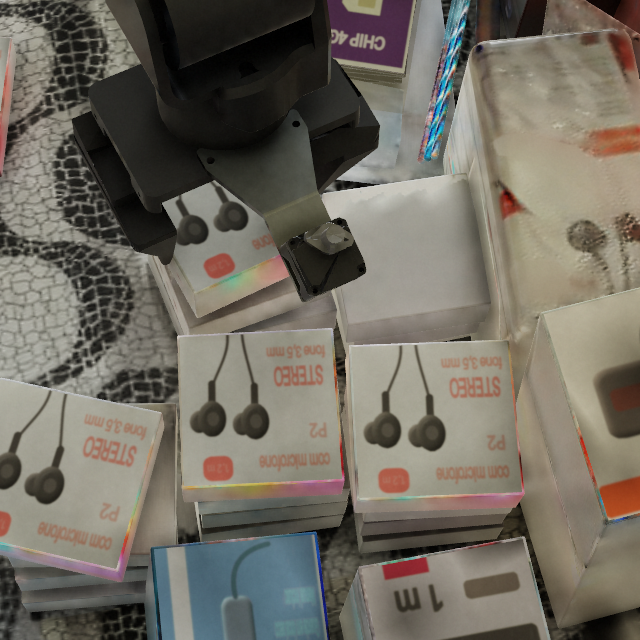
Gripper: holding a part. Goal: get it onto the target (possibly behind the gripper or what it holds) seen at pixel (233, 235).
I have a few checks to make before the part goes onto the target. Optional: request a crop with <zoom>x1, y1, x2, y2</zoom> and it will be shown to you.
<zoom>40, 70, 370, 400</zoom>
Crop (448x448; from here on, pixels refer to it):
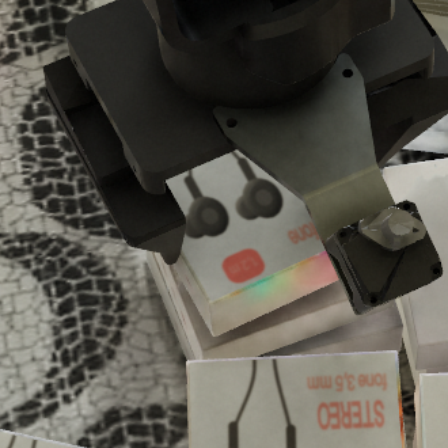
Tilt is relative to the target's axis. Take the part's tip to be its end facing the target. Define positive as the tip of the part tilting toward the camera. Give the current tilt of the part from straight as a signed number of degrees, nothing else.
6.9
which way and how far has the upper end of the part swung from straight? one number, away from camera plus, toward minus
+6.9°
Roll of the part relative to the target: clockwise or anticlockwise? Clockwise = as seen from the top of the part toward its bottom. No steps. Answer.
anticlockwise
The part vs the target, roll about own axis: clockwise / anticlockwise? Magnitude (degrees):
anticlockwise, 5.7°
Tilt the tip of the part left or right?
Left
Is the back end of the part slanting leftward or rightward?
It slants leftward.
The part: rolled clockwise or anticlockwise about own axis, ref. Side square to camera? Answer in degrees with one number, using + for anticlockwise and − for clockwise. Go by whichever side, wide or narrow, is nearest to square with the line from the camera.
22.1
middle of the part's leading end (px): (262, 215)
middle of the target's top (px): (262, 224)
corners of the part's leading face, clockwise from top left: (123, 180), (307, 100), (403, 251), (213, 338)
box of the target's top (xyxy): [130, 105, 396, 349]
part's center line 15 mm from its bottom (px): (260, 192)
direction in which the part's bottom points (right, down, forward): [0.00, 0.49, 0.87]
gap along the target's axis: 7 mm
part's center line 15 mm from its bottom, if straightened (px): (262, 197)
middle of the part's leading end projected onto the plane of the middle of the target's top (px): (262, 224)
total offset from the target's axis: 0 mm
